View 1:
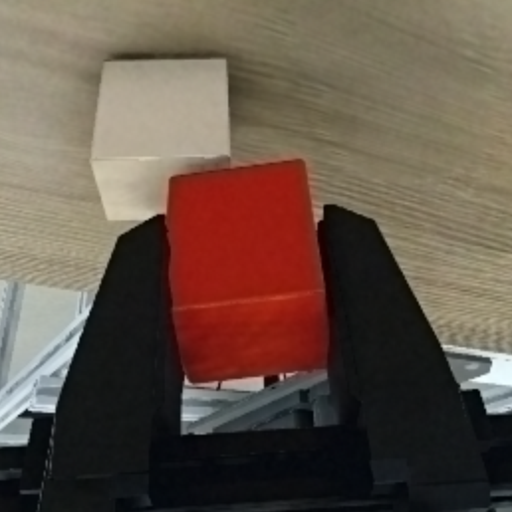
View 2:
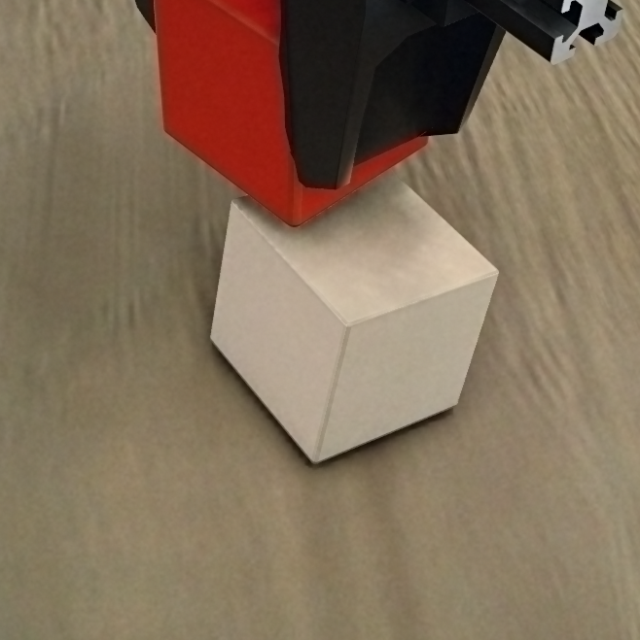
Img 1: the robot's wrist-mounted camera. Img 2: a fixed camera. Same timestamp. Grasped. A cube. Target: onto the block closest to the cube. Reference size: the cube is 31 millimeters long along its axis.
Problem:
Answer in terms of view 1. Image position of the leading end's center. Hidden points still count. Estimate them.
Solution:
[245, 207]
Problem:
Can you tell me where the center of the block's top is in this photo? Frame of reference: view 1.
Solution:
[165, 191]
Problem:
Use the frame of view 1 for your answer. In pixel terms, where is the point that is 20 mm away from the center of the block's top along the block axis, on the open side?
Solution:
[161, 278]
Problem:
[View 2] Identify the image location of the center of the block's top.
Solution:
[365, 233]
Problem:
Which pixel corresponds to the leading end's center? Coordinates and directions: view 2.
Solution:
[296, 137]
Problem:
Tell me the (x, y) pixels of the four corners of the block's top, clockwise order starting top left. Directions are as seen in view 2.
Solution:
[228, 196], [379, 156], [502, 271], [347, 325]
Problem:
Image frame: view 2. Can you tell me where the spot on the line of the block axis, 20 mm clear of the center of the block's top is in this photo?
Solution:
[394, 120]
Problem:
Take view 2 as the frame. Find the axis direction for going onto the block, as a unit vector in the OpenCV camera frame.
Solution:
[-0.20, 0.75, 0.63]
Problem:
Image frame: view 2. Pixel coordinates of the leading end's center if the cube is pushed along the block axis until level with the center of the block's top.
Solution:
[290, 166]
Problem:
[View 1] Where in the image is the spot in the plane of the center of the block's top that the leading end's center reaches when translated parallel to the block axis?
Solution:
[244, 186]
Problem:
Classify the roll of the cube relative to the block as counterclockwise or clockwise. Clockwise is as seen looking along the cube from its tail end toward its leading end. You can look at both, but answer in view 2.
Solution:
counterclockwise
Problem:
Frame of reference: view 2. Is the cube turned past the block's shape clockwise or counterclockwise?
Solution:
counterclockwise
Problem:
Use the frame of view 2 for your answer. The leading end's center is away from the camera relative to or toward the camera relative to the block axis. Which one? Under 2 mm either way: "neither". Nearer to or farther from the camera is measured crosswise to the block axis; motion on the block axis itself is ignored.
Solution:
away
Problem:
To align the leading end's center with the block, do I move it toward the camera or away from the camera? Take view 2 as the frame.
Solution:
toward
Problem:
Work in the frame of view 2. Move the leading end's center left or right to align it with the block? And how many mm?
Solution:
right, 13.2 mm
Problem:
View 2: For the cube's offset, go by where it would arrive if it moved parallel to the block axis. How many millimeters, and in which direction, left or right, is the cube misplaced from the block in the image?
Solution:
13.2 mm, left
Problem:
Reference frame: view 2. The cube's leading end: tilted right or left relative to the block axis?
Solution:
right
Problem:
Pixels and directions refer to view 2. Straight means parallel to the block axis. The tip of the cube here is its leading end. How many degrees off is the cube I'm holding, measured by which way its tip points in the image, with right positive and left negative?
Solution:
7°
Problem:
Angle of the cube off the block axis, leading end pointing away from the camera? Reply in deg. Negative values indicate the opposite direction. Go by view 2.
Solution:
8
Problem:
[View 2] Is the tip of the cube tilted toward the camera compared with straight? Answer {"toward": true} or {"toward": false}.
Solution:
{"toward": false}
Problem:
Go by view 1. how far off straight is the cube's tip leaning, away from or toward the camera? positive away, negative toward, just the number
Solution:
+11°
